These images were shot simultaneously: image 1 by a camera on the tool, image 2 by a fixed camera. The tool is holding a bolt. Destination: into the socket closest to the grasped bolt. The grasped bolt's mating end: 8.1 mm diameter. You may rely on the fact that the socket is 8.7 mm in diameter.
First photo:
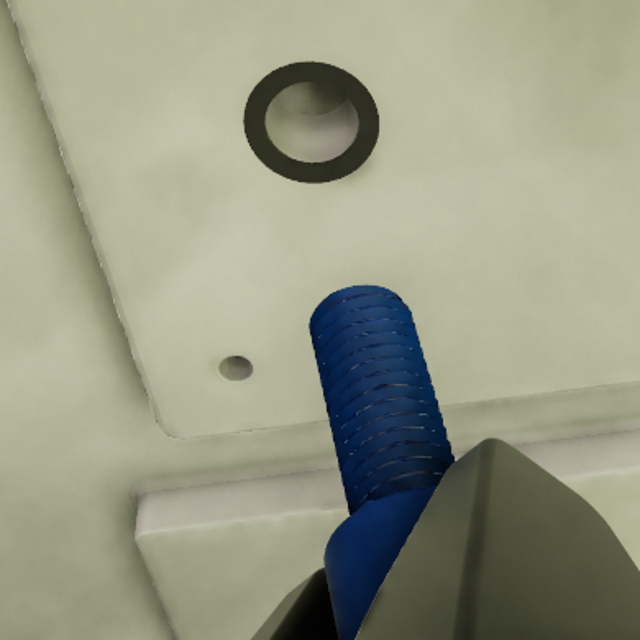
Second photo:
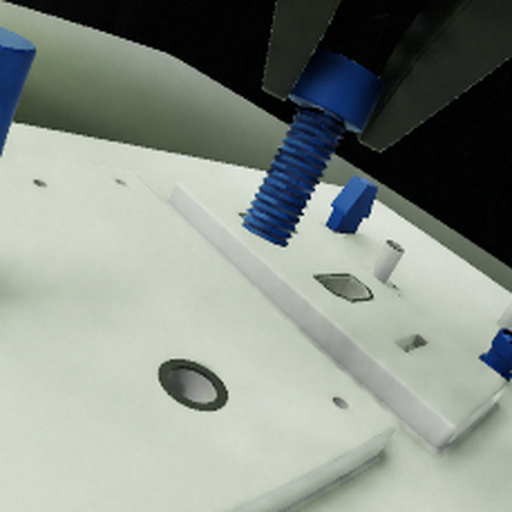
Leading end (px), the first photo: [360, 321]
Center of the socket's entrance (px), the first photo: [312, 125]
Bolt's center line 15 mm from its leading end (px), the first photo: [399, 474]
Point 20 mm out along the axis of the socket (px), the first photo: [318, 246]
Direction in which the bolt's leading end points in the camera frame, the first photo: [-0.25, -0.78, 0.57]
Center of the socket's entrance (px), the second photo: [193, 384]
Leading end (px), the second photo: [263, 234]
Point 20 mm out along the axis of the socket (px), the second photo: [244, 289]
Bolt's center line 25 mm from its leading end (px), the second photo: [337, 87]
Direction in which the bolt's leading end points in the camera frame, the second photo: [-0.45, 0.89, 0.07]
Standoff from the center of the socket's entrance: 28.0 mm
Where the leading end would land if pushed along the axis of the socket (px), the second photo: [192, 371]
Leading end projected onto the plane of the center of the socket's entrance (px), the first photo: [343, 139]
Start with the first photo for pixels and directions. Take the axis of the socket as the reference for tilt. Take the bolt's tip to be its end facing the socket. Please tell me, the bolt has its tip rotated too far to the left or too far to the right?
Too far to the left.
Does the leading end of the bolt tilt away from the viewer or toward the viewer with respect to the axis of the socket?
Toward
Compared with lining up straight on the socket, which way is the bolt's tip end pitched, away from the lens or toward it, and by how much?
Toward the lens, 8°
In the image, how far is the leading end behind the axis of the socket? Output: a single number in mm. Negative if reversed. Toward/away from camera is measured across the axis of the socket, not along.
1.6
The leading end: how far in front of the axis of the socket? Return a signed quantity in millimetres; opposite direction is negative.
-1.6
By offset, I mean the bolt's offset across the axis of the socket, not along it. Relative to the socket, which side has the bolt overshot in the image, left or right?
Right
